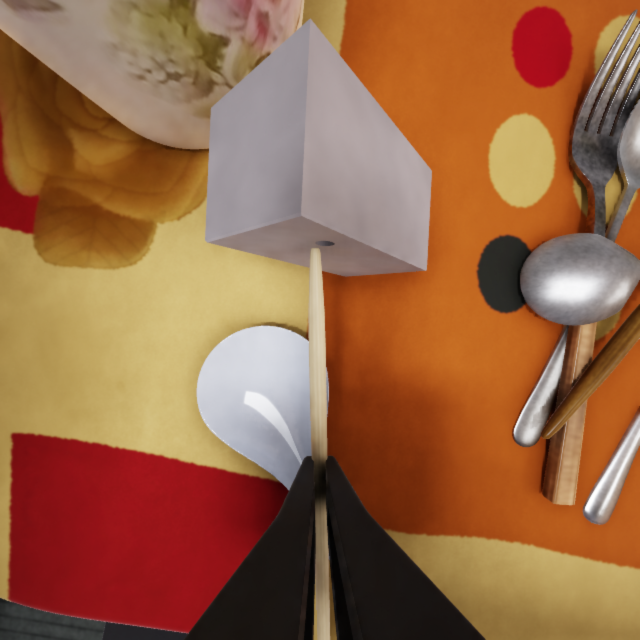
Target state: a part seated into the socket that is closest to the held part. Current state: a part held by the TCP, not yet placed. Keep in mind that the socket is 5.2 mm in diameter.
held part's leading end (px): (315, 248)
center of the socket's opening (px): (324, 243)
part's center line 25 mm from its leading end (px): (317, 334)
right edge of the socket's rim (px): (334, 244)
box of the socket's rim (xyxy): [315, 240, 334, 246]
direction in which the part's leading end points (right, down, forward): [-0.02, -0.96, -0.27]
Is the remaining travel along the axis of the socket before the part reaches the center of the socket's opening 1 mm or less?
yes
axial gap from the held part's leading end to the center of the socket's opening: 0.8 mm
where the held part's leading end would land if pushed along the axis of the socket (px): (315, 245)
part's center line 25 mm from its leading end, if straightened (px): (310, 339)
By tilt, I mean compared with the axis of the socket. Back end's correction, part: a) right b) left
b
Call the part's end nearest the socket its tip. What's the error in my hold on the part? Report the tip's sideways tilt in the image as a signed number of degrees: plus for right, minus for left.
-4°
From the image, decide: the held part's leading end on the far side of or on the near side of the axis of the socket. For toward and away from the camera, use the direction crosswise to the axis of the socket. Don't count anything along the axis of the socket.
far side
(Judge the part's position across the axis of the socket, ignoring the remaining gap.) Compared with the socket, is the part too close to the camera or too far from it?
Too far
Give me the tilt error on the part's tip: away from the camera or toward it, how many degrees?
Toward the camera, 15°
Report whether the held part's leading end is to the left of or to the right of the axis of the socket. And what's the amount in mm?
left, 2.6 mm
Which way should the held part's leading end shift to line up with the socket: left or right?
right
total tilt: 16 deg
